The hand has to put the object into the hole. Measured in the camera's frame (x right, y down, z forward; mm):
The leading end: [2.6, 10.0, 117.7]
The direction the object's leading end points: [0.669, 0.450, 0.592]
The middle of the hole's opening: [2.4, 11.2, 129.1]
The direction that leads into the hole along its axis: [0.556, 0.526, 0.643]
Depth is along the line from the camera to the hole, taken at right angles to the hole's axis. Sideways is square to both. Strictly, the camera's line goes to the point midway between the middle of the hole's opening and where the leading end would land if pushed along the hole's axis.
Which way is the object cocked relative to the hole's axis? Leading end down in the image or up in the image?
Up
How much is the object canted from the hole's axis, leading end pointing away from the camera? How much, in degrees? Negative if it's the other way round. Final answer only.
-4
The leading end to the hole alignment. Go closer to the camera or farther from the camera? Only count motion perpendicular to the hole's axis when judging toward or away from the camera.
Farther
